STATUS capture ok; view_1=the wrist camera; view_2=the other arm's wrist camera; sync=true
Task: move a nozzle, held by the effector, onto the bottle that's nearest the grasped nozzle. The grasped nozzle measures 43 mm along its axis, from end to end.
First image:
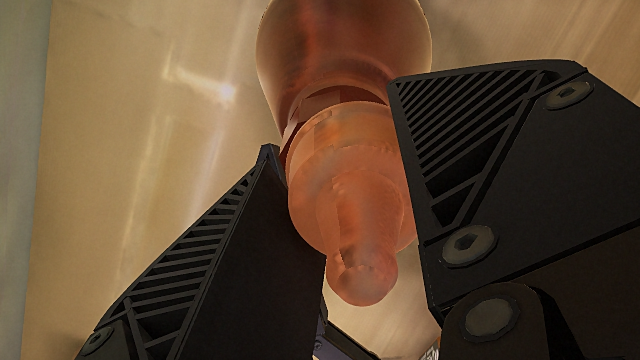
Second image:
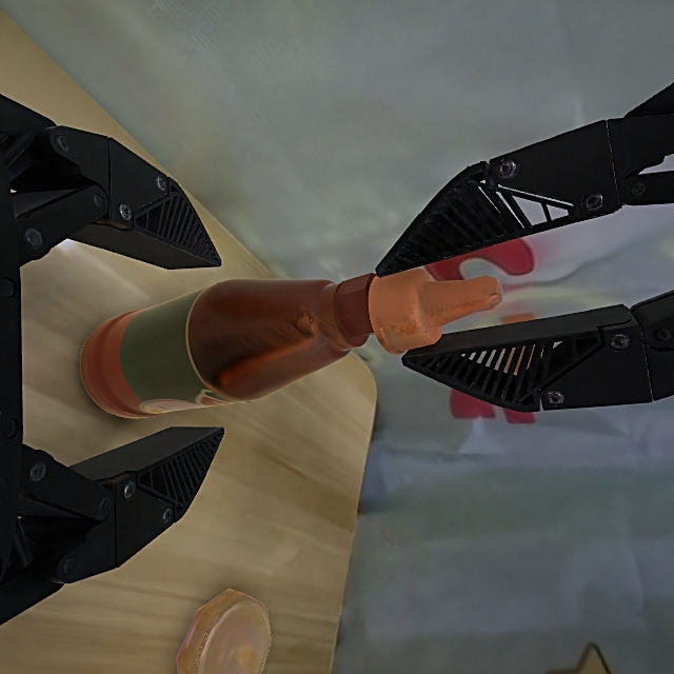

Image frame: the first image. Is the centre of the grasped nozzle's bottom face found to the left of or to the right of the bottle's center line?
right
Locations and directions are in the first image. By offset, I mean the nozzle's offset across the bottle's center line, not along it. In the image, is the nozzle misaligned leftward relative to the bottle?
No
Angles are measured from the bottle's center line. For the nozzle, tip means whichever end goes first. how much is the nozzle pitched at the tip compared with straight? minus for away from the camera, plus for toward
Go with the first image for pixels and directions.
-1.7°
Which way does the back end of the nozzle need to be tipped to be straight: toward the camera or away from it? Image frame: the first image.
The back end needs to be tipped away from the camera.
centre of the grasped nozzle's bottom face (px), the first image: (358,167)
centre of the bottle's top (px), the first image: (333,162)
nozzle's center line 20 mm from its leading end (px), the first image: (360,214)
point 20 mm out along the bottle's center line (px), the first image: (331,209)
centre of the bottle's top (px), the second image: (381,302)
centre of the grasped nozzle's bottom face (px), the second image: (388,314)
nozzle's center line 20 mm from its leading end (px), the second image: (437,304)
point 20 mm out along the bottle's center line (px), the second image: (428,290)
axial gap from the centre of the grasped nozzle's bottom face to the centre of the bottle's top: 2.8 mm
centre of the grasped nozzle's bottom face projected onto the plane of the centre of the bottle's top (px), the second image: (382,315)
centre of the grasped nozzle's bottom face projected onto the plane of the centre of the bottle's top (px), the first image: (357,161)
